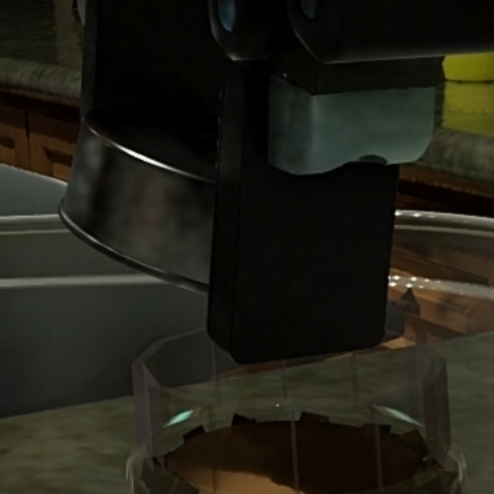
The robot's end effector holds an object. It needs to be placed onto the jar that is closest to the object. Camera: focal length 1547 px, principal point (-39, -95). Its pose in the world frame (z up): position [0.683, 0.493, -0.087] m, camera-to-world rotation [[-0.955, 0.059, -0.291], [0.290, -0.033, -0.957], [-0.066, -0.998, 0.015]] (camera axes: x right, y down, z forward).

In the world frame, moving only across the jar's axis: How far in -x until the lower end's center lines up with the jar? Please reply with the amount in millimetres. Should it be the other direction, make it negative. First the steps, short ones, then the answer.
Move right ≈ 8.2 mm, along [-0.90, 0.44, 0.00]
Move away from the camera ≈ -22.9 mm, along [-0.44, -0.90, 0.00]
x: 8.2 × -0.9 + -22.9 × -0.44 = 2.7 mm
Answer: -2.7

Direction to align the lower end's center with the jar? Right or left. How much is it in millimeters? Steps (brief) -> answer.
Lower end at (214, 250), jar at (285, 358)
Gap along the axis ≈ 8.7 mm
Pushed straight on, it lands at (218, 312)
Its miss has a component of 63.6 px left
Scale that way ≈ 7.76 px/mm
Offset = 63.6 / 7.76 = 8.2 mm
Answer: 8.2 mm right

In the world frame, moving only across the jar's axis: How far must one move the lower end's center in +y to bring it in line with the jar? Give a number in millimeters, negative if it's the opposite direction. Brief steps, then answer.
Move right ≈ 8.2 mm, along [-0.90, 0.44, 0.00]
Move away from the camera ≈ -22.9 mm, along [-0.44, -0.90, 0.00]
y: 8.2 × 0.44 + -22.9 × -0.9 = 24.2 mm
Answer: 24.2

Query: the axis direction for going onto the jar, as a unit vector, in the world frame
[0.00, 0.00, -1.00]

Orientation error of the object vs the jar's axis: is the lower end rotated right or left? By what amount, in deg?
17° left

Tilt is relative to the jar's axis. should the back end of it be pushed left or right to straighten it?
left

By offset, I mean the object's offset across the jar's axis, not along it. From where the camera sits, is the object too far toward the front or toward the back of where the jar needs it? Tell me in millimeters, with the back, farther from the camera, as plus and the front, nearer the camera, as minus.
+22.9 mm

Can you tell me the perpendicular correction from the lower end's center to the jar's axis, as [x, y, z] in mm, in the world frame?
[2.8, 24.1, 0.0]

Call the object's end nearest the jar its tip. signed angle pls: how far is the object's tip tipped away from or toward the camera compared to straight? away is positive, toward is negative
+4°

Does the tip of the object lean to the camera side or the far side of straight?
It leans to the far side, by 4°.

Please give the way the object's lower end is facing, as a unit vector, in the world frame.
[0.23, -0.19, -0.95]
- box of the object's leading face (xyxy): [56, 193, 376, 318]
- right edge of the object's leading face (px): (375, 292)
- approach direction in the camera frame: [0.07, 1.00, -0.01]
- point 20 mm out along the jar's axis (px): (274, 196)
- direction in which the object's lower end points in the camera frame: [-0.21, 0.97, 0.10]
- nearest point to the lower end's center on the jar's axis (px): (280, 288)
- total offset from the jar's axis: 24.3 mm
